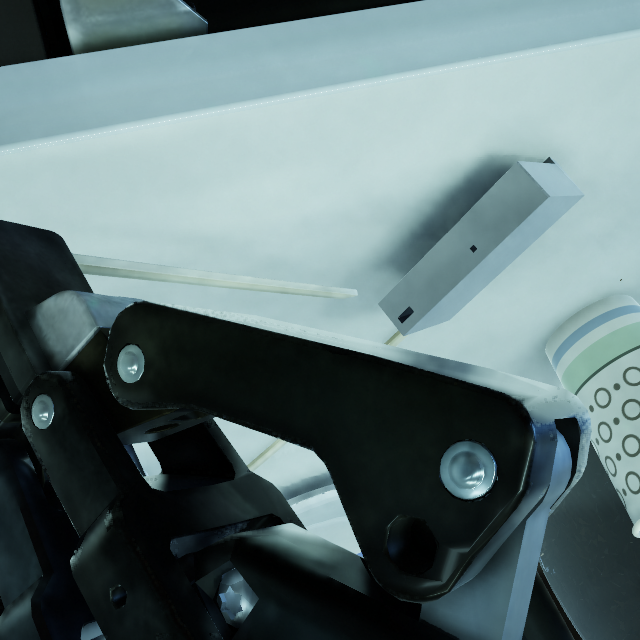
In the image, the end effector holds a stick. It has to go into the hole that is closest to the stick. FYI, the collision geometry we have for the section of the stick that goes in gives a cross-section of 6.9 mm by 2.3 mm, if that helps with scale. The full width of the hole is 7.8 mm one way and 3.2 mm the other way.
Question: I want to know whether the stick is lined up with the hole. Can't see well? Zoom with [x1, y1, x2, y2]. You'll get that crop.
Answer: [310, 200, 440, 330]
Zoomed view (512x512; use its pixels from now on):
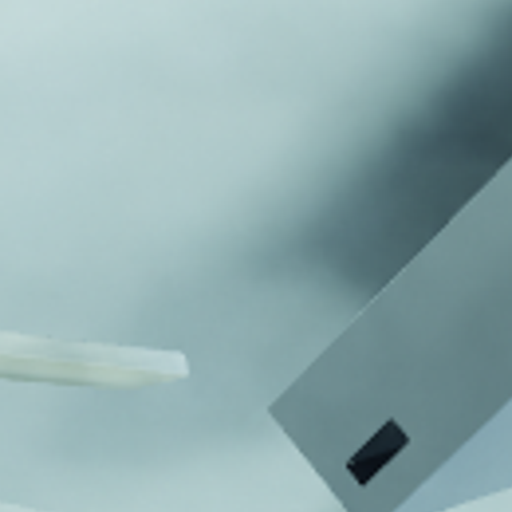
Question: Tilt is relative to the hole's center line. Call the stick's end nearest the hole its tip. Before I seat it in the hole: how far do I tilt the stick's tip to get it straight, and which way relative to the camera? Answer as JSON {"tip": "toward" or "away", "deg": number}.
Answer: {"tip": "toward", "deg": 8}
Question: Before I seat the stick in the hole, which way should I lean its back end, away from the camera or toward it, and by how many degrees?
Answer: Away from the camera, by 8 degrees.
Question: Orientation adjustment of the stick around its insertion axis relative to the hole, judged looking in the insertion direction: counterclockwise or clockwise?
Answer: counterclockwise
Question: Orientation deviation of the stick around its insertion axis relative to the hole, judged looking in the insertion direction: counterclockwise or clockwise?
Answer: clockwise
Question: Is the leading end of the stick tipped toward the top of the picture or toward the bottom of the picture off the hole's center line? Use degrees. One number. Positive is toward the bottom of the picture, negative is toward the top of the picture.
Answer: 8
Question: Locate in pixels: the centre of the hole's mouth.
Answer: (377, 452)
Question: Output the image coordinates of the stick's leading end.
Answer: (156, 371)
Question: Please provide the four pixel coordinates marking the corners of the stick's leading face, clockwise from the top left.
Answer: (123, 367), (184, 351), (189, 375), (127, 392)
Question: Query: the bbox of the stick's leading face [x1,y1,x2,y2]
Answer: [123, 351, 189, 392]
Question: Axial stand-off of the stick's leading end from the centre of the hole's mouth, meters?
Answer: 0.0402 m
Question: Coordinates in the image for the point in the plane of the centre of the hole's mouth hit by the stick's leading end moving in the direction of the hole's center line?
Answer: (365, 324)
